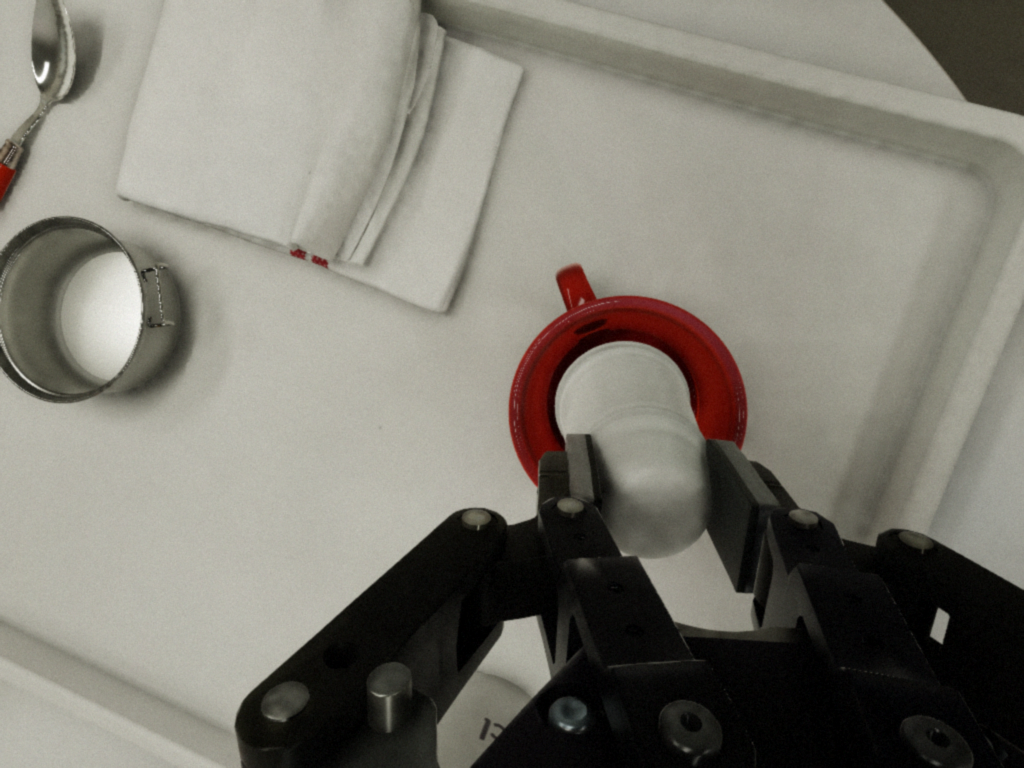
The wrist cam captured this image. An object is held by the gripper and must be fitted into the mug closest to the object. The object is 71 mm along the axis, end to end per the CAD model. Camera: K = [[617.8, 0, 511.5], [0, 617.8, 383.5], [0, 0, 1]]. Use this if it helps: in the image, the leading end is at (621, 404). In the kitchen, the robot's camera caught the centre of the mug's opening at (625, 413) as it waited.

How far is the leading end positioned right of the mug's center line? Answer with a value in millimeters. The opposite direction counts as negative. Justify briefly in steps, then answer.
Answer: Leading end at (621, 404), mug at (625, 413)
Gap along the axis ≈ 28.7 mm
Pushed straight in, it lands at (620, 401)
Its miss has a component of 4.5 px left
Scale that way ≈ 2.61 px/mm
Offset = 4.5 / 2.61 = 1.7 mm
So: -1.7

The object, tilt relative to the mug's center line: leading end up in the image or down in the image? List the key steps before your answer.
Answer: Leading end at (621, 404)
50 mm back along its center line: (644, 474)
If it were straight, that would be at (623, 413)
The difference has a component of 61.9 px down in the image
At about 3.75 px/mm, that's 61.9 / 3.75 = 16.5 mm
Its rear end leans asin(16.5 / 50) = 19° that way, so its leading end points up in the image
So: up

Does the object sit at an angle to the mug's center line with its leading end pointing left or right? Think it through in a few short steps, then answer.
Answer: Leading end at (621, 404)
50 mm back along its center line: (644, 474)
If it were straight, that would be at (623, 413)
The difference has a component of 22.4 px right
At about 3.83 px/mm, that's 22.4 / 3.83 = 5.8 mm
Its rear end leans asin(5.8 / 50) = 7° that way, so its leading end points left
So: left

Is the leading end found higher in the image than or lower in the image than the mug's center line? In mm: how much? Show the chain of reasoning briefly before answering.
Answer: Leading end at (621, 404), mug at (625, 413)
Gap along the axis ≈ 28.7 mm
Pushed straight in, it lands at (620, 401)
Its miss has a component of 11.9 px up in the image
Scale that way ≈ 2.57 px/mm
Offset = 11.9 / 2.57 = 4.6 mm
So: higher, 4.6 mm

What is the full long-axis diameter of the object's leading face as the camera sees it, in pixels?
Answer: 135 px

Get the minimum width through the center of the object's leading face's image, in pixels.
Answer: 122 px

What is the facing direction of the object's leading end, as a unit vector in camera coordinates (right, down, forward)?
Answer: [0.04, -0.34, 0.94]

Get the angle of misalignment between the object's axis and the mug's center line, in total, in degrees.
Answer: 20°
